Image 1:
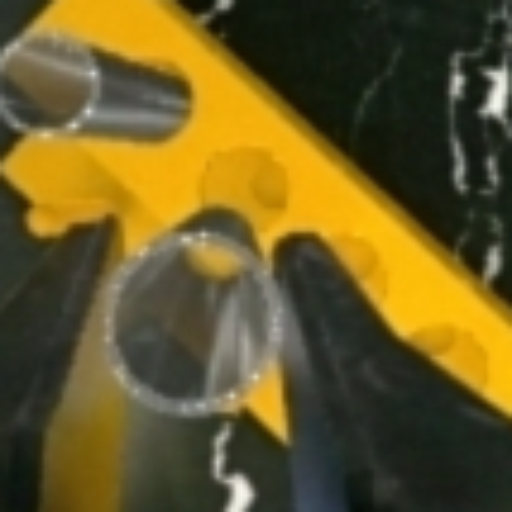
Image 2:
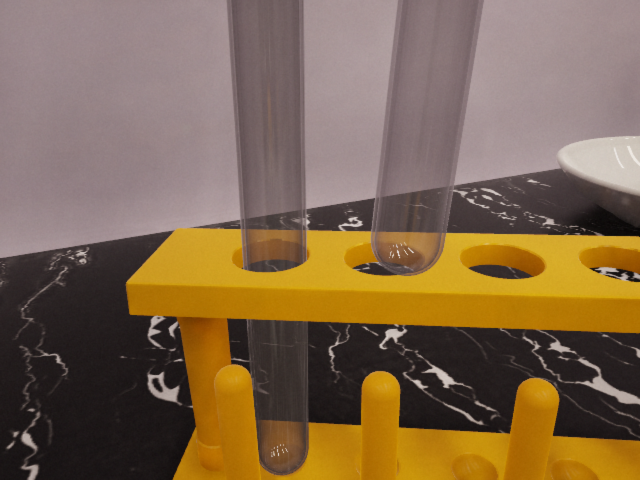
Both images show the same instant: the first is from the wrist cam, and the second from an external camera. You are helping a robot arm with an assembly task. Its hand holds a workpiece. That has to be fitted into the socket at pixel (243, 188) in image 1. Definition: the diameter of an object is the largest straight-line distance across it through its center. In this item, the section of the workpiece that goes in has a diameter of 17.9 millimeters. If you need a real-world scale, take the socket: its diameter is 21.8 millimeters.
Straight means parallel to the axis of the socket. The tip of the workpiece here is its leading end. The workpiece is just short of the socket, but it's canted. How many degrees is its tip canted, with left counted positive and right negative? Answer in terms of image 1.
+7°
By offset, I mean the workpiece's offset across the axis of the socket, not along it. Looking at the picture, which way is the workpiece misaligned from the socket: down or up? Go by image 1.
Down
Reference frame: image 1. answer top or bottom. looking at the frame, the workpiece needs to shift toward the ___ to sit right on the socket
top
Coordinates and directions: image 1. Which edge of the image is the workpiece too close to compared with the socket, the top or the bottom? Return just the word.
bottom
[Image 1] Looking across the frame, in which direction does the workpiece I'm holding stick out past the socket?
To the left.
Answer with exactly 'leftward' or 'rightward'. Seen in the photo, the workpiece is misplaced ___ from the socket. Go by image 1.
leftward
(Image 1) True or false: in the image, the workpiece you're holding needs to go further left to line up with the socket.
False
